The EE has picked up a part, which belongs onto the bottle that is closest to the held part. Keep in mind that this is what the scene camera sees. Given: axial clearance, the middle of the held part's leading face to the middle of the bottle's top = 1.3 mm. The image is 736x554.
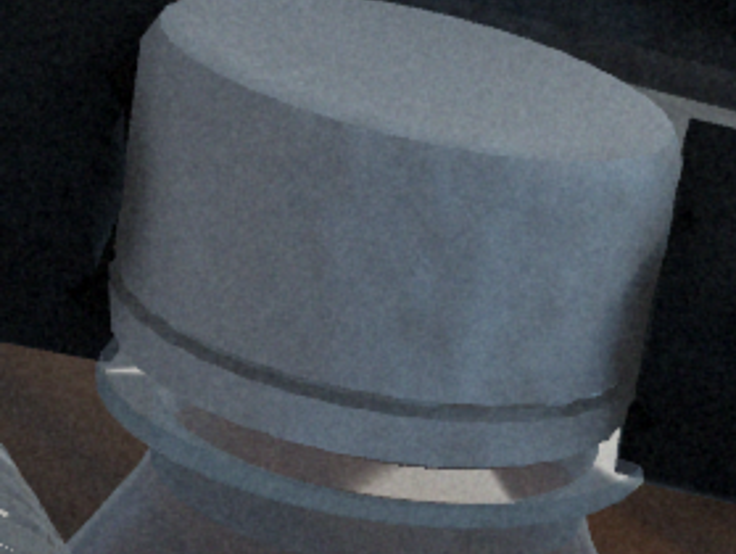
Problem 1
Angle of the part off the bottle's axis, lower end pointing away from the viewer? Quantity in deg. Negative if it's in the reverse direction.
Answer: 0.9

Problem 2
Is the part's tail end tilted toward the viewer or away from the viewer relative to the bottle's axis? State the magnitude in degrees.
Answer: toward, 0.9°

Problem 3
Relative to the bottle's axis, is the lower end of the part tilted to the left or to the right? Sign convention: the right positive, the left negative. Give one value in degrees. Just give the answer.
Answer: -0.5

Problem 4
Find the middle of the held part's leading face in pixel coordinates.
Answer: x=382, y=355

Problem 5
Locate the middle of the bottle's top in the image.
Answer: x=391, y=379

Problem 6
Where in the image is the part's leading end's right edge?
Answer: x=633, y=401

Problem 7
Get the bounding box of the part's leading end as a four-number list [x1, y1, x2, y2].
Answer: [107, 259, 632, 469]

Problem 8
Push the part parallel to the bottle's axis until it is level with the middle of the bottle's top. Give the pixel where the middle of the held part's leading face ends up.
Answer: x=379, y=375
